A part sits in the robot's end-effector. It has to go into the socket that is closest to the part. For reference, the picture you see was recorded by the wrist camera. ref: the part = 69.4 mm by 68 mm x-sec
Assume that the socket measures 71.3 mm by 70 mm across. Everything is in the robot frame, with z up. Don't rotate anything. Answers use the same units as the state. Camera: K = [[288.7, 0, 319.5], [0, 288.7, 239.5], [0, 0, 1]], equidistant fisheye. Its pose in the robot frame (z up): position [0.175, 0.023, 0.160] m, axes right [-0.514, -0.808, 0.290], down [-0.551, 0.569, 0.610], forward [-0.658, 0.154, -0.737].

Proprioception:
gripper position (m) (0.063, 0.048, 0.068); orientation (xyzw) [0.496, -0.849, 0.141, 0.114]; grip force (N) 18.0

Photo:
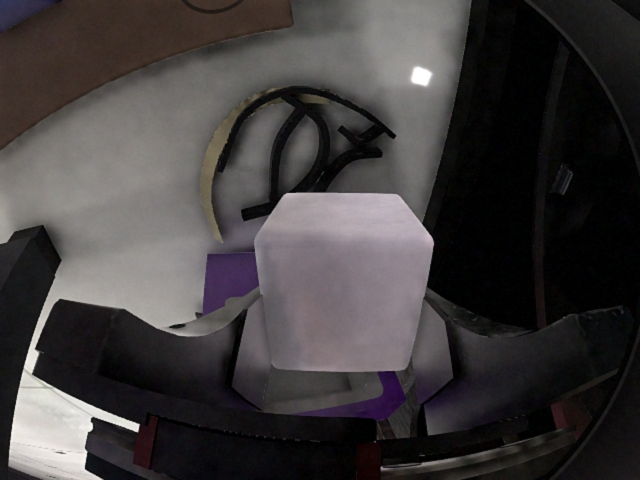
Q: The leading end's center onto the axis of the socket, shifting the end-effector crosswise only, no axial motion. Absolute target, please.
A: (0.078, 0.066, 0.064)
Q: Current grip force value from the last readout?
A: 18.0 N
